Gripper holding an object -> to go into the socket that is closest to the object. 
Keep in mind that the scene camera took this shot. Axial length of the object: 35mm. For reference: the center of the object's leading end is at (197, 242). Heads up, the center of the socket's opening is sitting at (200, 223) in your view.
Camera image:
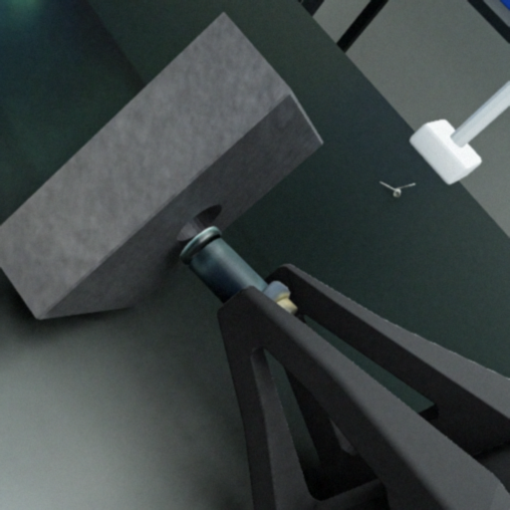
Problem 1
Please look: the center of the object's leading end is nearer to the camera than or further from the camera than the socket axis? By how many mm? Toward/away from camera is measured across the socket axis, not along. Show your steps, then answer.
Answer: Leading end at (197, 242), socket at (200, 223)
Gap along the axis ≈ 3.5 mm
Pushed straight in, it lands at (190, 233)
Its miss has a component of 2.7 px further from the camera
Scale that way ≈ 0.95 px/mm
Offset = 2.7 / 0.95 = 2.8 mm
=> further, 2.8 mm
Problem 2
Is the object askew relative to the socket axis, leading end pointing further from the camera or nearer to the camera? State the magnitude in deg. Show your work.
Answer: Leading end at (197, 242)
10 mm back along its center line: (220, 267)
If it were straight, that would be at (218, 269)
The difference has a component of 0.1 px nearer to the camera
At about 0.68 px/mm, that's 0.1 / 0.68 = 0.1 mm
Its tail end leans asin(0.1 / 10) = 1° that way, so its leading end points further from the camera
=> further, 1°
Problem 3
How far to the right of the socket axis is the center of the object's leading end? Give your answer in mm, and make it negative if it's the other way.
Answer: -4.0
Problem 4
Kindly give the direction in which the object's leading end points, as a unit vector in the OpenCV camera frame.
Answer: [-0.67, -0.72, 0.18]
